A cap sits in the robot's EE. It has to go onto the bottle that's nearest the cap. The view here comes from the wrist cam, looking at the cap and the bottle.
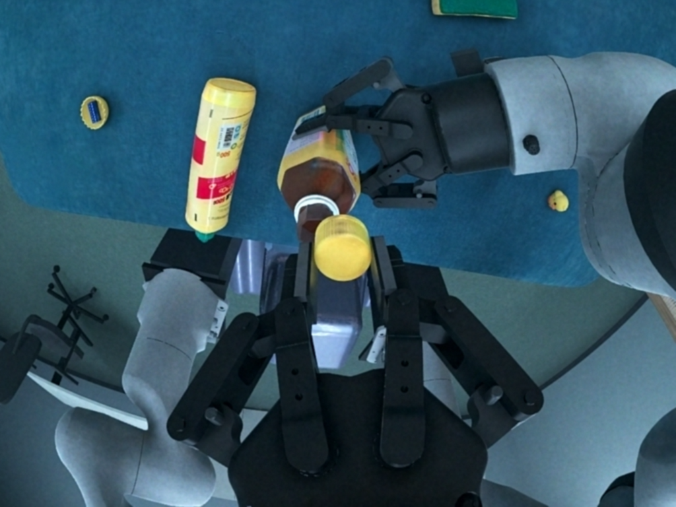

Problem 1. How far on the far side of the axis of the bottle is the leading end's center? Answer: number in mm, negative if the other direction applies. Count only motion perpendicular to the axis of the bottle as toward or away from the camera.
-11.4

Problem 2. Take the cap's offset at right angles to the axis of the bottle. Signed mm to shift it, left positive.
14.8 mm

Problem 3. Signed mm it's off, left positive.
-14.8 mm

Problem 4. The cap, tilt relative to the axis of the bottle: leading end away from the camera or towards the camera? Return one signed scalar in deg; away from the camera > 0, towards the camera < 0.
+6.5

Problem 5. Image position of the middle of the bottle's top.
[315, 233]

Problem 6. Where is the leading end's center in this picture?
[341, 238]

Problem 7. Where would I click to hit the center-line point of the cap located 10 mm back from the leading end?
[341, 248]

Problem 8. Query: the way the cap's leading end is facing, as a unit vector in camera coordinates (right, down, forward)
[-0.02, -0.59, 0.81]

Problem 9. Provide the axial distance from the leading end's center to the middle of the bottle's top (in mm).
18.5

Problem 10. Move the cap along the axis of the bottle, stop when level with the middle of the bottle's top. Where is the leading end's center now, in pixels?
[340, 218]
